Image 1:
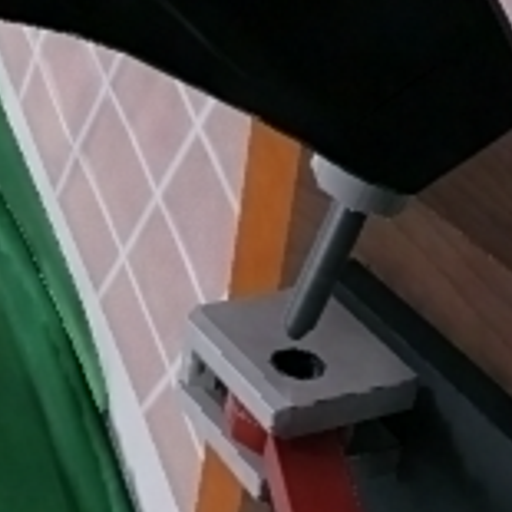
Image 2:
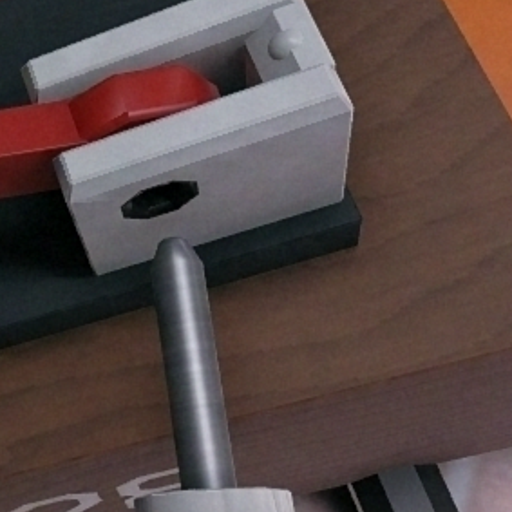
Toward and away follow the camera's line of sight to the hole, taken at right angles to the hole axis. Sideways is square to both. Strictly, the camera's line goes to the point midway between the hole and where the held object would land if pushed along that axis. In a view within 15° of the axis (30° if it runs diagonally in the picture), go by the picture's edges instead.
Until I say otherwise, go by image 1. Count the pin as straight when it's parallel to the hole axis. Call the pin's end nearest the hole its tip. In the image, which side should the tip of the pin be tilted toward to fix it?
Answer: Right
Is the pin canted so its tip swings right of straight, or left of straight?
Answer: Left
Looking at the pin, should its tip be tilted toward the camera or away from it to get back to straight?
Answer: toward
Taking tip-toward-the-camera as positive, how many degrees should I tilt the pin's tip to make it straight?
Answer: 5 degrees
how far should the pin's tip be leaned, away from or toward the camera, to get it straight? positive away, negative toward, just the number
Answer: -5°
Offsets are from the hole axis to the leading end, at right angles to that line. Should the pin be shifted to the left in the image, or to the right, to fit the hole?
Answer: It should be shifted to the right.
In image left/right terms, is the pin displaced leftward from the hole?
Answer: Yes
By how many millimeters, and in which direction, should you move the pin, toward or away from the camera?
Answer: 2 mm away from the camera
